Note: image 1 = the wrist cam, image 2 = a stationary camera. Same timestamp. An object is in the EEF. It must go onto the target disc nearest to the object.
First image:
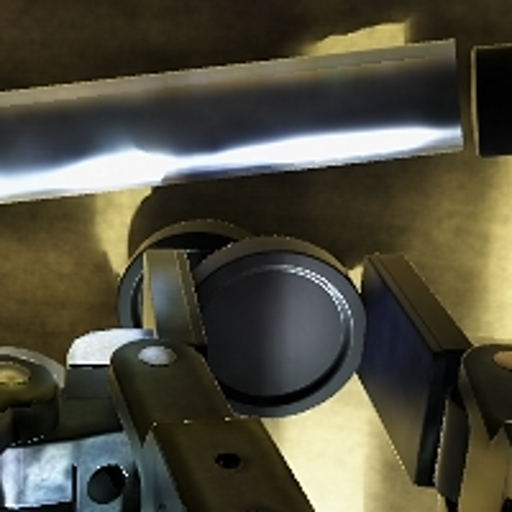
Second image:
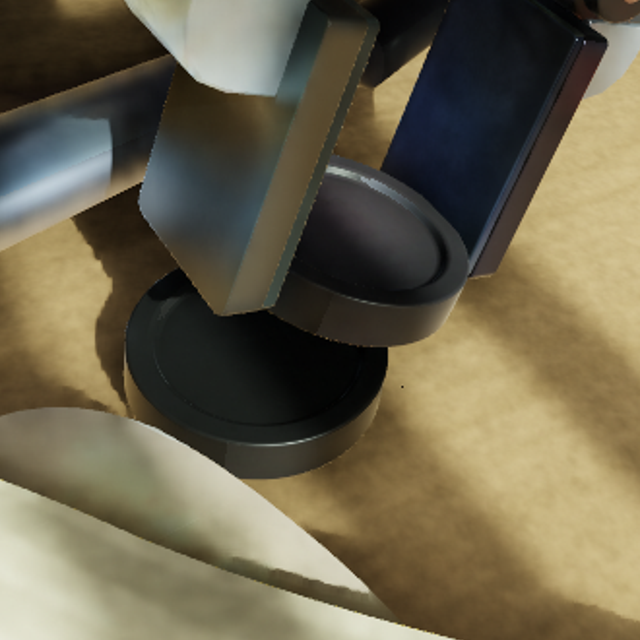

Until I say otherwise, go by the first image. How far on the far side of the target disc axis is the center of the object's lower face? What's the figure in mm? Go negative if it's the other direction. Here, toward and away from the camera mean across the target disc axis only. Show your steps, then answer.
The first image: leading end at [265, 320], target disc at [202, 313]
The second image: leading end at [333, 261], target disc at [260, 338]
Let g be the gap along the axis, d the offset away from the first image's camera, and s the offset to the right in the first image
s ≈ 10.9 mm
In the first image it looks -2.3 mm out along the axis: 0.46 g + 0.89 d - 0.06 s = -2.3
In the second image it looks 10.5 mm out along the axis: 0.69 g - 0.66 d + 0.3 s = 10.5
Solving: g = 5.8 mm, d = -4.9 mm
Answer: -4.9
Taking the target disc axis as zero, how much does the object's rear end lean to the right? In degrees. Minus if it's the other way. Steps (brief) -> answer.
Leading end at [265, 320]
10 mm back along its center line: [275, 348]
If it were straight, that would be at [260, 347]
The difference has a component of 15.1 px to the right
At about 6.27 px/mm, that's 15.1 / 6.27 = 2.4 mm
Its rear end leans asin(2.4 / 10) = 14° that way, so its leading end points to the left
Answer: 14
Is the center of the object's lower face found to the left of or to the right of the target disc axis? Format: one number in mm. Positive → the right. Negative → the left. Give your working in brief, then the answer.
Leading end at [265, 320], target disc at [202, 313]
Gap along the axis ≈ 5.8 mm
Pushed straight on, it lands at [268, 306]
Its miss has a component of 61.9 px to the right
Scale that way ≈ 5.66 px/mm
Offset = 61.9 / 5.66 = 10.9 mm
Answer: 10.9
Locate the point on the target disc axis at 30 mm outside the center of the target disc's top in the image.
[174, 398]
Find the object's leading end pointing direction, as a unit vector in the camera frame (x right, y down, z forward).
[0.02, -0.38, 0.92]
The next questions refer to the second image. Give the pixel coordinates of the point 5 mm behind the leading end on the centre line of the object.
[347, 230]
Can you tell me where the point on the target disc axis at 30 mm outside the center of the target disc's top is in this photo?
[286, 139]
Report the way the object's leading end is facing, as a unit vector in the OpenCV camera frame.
[-0.37, 0.81, 0.46]
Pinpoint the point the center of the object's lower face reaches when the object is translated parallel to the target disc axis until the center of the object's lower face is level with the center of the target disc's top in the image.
[327, 294]
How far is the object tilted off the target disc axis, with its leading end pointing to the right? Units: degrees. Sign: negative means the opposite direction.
-11
